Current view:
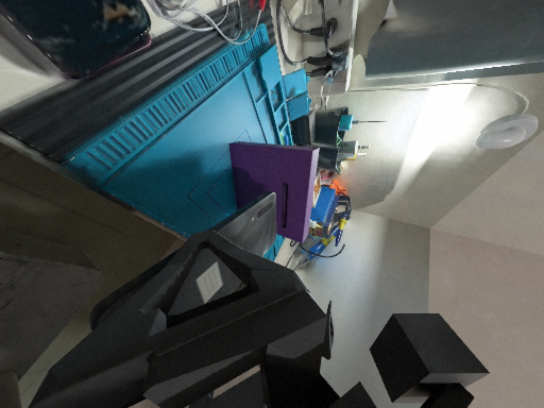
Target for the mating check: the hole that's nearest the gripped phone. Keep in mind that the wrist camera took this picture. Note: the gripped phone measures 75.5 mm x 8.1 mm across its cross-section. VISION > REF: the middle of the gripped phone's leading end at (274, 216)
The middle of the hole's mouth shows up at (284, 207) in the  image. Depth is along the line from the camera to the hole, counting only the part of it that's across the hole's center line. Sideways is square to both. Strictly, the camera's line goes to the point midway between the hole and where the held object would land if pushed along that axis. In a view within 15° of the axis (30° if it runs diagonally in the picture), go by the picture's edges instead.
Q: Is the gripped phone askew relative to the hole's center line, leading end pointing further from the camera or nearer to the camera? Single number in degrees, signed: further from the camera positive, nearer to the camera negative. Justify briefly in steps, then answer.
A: Leading end at (274, 216)
50 mm back along its center line: (249, 239)
If it were straight, that would be at (249, 238)
The difference has a component of 0.0 px further from the camera
At about 0.57 px/mm, that's 0.0 / 0.57 = 0.0 mm
Its tail end leans asin(0.0 / 50) = 0° that way
Final answer: 0
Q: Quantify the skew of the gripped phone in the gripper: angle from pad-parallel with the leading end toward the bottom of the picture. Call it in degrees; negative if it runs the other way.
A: 0
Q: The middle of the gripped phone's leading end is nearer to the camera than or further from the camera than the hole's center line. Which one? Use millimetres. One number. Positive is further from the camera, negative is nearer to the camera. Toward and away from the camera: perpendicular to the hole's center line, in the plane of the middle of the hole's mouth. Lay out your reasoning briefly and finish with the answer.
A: Leading end at (274, 216), hole at (284, 207)
Gap along the axis ≈ 37.6 mm
Pushed straight in, it lands at (287, 204)
Its miss has a component of 4.4 px nearer to the camera
Scale that way ≈ 0.54 px/mm
Offset = 4.4 / 0.54 = 8.1 mm
Final answer: -8.1
